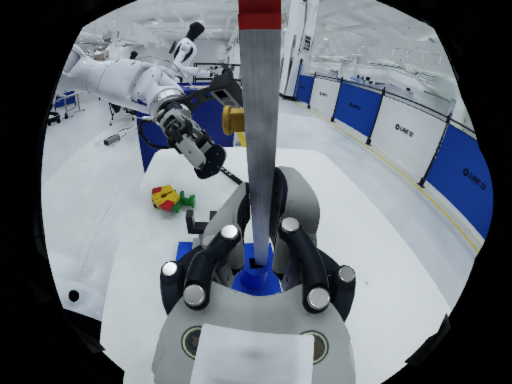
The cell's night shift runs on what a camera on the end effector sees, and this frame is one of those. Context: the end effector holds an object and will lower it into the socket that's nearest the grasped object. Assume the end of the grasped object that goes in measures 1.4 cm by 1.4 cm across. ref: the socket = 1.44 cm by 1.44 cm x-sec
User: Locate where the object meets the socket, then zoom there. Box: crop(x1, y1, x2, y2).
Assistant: crop(210, 220, 310, 320)
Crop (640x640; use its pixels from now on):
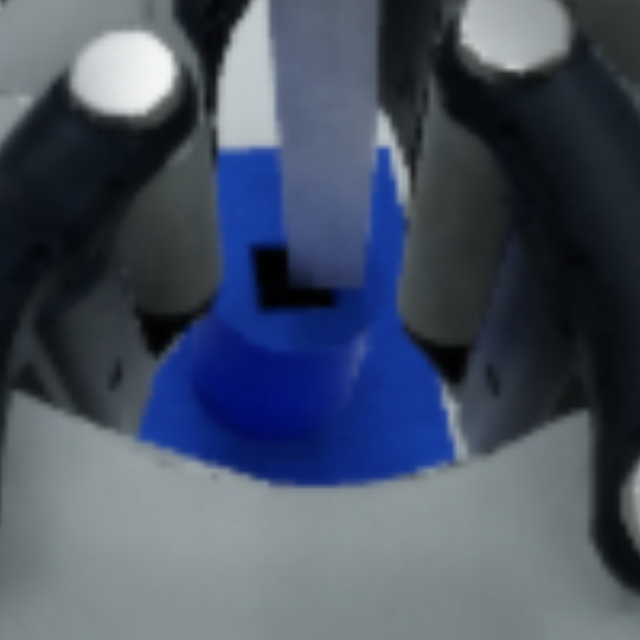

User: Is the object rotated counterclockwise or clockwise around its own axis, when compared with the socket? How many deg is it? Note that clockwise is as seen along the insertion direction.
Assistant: clockwise, 8.3°

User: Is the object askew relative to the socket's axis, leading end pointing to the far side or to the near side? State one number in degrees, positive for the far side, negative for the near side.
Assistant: 17.1

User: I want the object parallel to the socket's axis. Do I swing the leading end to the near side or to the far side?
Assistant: near side

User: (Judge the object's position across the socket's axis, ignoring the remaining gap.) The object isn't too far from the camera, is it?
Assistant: Yes, it is.

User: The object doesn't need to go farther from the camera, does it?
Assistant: No, it doesn't.

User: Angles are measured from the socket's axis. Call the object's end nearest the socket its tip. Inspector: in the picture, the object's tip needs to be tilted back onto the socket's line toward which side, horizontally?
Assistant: Left

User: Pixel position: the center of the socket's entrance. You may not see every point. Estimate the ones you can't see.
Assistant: [293, 275]

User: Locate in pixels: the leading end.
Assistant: [327, 254]

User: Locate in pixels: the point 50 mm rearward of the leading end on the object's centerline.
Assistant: [328, 156]

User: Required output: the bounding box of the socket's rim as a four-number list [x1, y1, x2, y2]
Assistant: [251, 243, 336, 309]

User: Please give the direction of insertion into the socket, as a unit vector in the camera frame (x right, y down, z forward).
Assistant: [-0.13, 0.80, 0.58]

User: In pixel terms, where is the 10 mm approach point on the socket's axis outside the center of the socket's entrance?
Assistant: [300, 247]

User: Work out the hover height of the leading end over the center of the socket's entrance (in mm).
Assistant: 4.4 mm

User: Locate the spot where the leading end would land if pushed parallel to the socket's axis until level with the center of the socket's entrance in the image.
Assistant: [324, 266]
